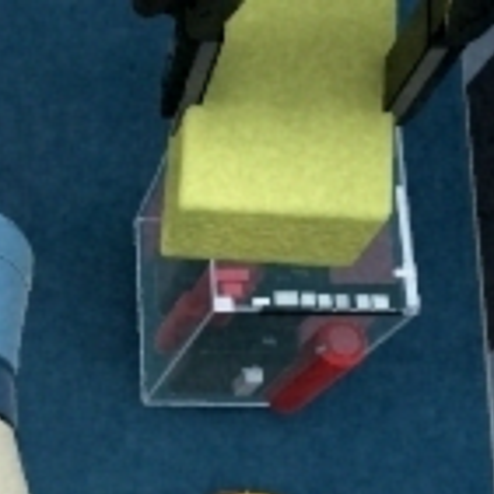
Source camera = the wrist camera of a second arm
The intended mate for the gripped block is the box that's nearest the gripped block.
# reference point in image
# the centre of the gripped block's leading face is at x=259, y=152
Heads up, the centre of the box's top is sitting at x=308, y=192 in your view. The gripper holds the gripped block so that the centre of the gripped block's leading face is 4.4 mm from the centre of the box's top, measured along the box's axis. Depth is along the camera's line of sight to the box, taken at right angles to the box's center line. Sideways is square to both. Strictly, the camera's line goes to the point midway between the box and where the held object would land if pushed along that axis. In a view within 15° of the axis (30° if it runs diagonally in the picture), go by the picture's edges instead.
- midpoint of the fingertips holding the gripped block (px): x=275, y=115
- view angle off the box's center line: 48°
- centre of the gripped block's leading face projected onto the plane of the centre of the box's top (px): x=253, y=162
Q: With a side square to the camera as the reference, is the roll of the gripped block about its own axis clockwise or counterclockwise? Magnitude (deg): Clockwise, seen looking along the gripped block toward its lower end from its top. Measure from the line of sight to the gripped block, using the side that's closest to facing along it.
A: 19° counterclockwise
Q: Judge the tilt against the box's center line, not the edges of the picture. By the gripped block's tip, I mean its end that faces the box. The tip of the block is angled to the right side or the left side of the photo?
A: It is angled to the right side.
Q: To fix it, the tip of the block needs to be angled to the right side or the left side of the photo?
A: It needs to be angled to the left side.
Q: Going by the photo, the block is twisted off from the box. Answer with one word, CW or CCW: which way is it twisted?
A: CW
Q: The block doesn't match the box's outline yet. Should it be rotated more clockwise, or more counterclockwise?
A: It should be rotated more counterclockwise.
